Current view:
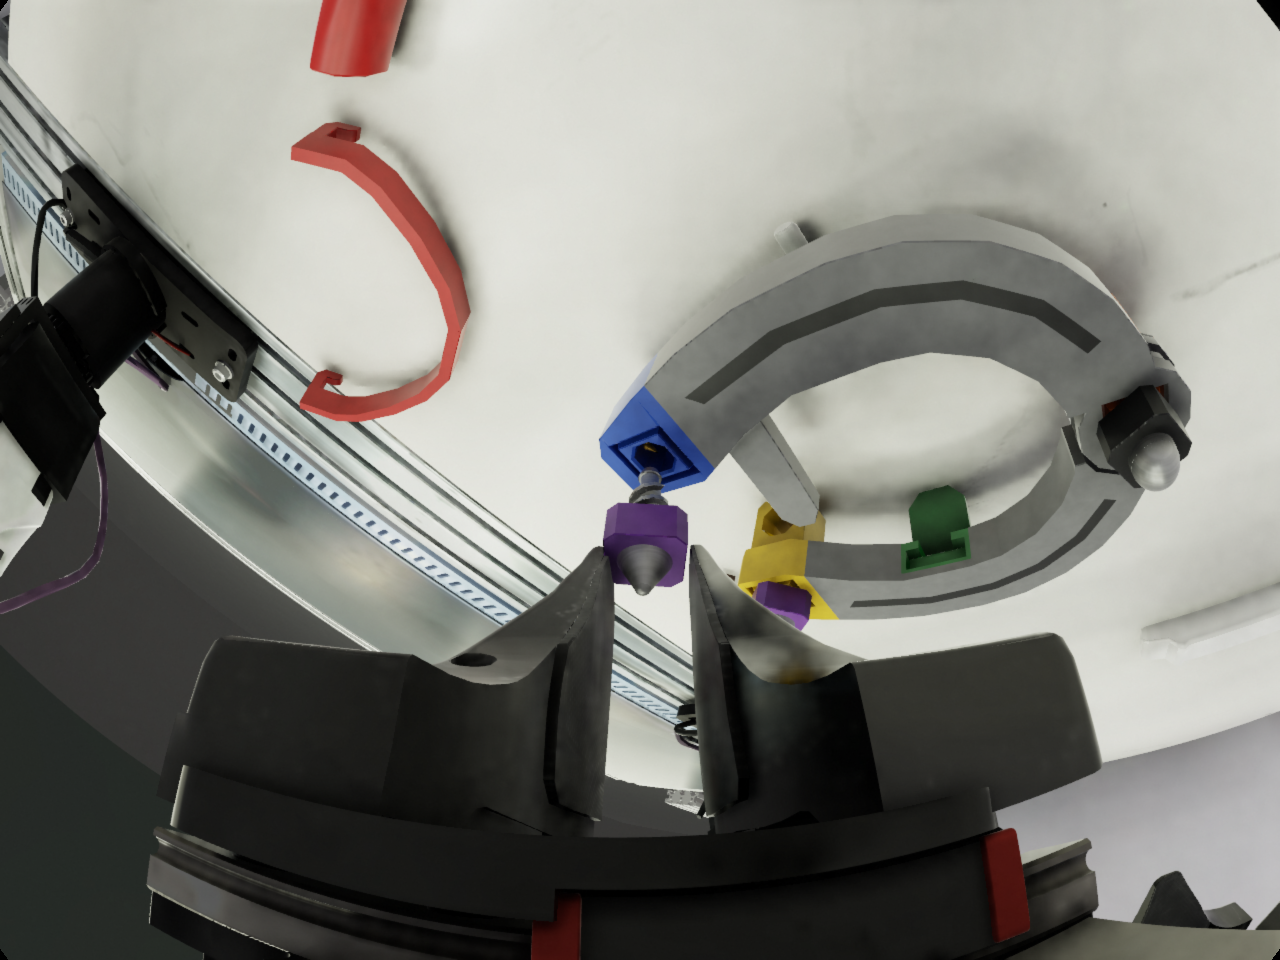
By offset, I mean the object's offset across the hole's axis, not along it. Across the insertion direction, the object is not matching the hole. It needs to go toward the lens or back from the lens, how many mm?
Toward the lens, 3.9 mm.

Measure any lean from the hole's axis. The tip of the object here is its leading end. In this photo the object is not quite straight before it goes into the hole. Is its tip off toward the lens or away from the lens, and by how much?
Away from the lens, 9°

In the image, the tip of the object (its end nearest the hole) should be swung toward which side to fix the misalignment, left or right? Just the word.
right
